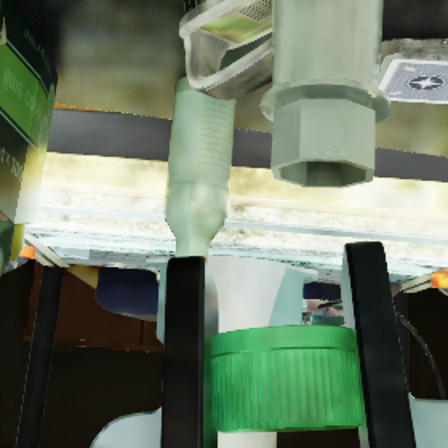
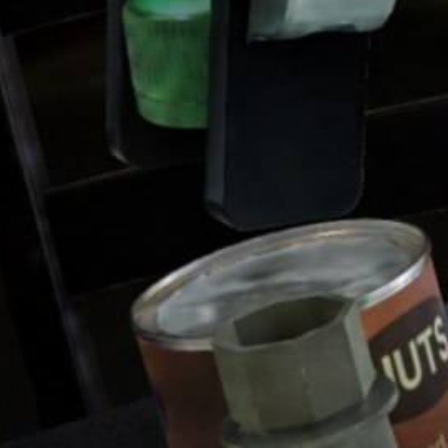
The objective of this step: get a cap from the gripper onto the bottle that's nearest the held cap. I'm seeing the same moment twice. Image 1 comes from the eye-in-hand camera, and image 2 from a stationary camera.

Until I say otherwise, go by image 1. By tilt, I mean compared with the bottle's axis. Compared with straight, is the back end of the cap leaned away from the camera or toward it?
Toward the camera
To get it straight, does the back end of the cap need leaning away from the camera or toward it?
Away from the camera
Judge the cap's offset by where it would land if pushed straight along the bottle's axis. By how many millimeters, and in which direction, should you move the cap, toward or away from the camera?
4.2 mm away from the camera
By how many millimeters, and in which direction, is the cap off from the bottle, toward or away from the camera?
4.2 mm toward the camera
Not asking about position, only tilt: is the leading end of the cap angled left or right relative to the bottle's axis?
left
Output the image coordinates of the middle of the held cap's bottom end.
(281, 335)
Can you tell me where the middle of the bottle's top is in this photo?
(322, 174)
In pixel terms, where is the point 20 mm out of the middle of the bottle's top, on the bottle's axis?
(319, 275)
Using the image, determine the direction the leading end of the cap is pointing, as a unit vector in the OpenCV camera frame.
[-0.04, -0.93, 0.37]
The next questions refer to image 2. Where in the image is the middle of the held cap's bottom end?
(230, 96)
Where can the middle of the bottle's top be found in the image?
(283, 320)
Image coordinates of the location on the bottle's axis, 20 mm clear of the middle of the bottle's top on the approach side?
(247, 188)
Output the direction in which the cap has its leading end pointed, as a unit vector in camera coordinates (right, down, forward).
[0.11, 0.93, 0.35]
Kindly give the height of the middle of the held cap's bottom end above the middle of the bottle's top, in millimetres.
31.6
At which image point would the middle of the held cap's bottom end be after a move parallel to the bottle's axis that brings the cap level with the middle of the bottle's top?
(286, 302)
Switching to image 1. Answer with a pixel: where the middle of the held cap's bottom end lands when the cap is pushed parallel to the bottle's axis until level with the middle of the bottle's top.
(288, 166)
